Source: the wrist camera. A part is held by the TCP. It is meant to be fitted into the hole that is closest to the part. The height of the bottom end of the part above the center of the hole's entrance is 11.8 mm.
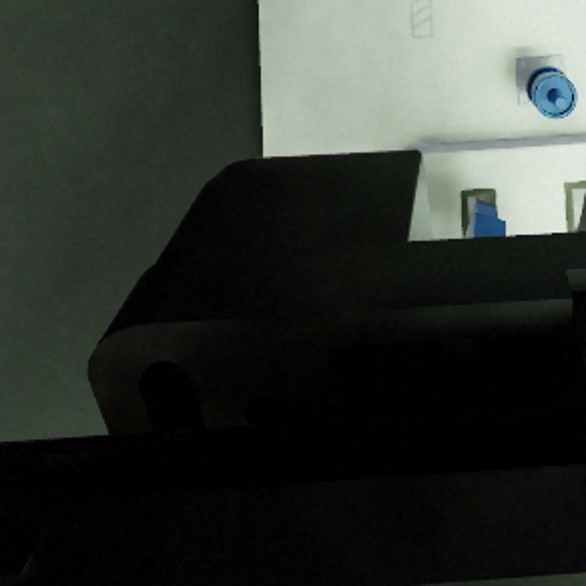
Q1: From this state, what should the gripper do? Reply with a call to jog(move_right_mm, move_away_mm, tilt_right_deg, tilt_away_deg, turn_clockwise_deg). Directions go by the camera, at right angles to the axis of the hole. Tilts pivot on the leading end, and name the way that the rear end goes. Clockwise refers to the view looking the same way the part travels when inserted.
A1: jog(0.8, 4.9, 1, -8, -20)

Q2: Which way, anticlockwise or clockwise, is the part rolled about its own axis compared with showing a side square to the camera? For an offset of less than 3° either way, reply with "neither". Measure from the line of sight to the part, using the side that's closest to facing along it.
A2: Clockwise

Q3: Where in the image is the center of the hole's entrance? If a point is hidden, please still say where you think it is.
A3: (480, 225)

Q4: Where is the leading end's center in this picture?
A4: (478, 228)

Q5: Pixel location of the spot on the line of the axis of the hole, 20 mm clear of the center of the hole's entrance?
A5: (484, 257)

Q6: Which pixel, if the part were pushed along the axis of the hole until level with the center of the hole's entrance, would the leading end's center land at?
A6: (476, 211)

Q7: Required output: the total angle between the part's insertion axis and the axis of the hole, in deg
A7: 9°
